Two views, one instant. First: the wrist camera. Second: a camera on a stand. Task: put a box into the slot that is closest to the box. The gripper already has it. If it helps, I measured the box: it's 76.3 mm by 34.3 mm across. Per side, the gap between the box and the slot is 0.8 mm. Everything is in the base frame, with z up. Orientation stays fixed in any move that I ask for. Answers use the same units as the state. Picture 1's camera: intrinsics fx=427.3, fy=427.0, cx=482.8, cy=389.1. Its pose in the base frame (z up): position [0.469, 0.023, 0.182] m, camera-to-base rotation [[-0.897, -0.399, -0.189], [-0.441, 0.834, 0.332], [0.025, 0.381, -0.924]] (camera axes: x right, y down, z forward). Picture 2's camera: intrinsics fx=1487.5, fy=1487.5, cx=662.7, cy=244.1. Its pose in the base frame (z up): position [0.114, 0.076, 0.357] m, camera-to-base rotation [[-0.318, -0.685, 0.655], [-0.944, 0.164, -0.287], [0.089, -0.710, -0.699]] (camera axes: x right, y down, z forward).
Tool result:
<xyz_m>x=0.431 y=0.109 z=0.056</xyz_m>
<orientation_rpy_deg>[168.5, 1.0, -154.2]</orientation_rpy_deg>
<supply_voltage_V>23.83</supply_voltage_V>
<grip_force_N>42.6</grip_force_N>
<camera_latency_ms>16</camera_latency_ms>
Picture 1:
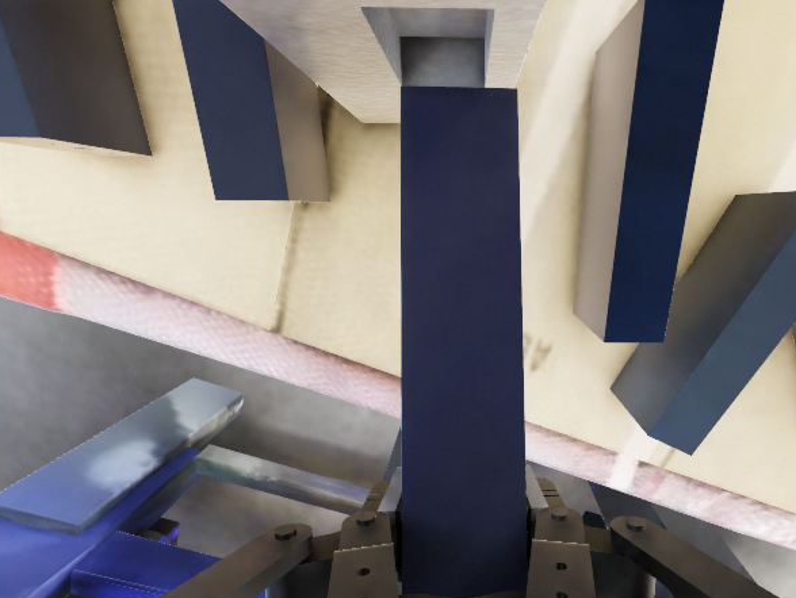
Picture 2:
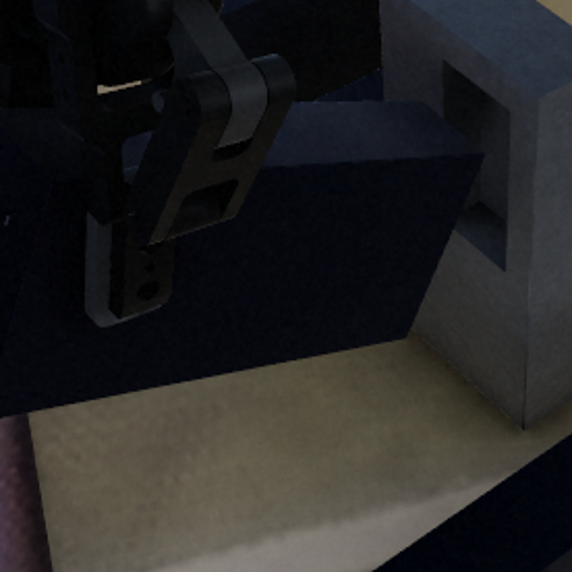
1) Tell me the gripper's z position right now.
0.056
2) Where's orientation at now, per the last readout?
[168.5, 1.0, -154.2]
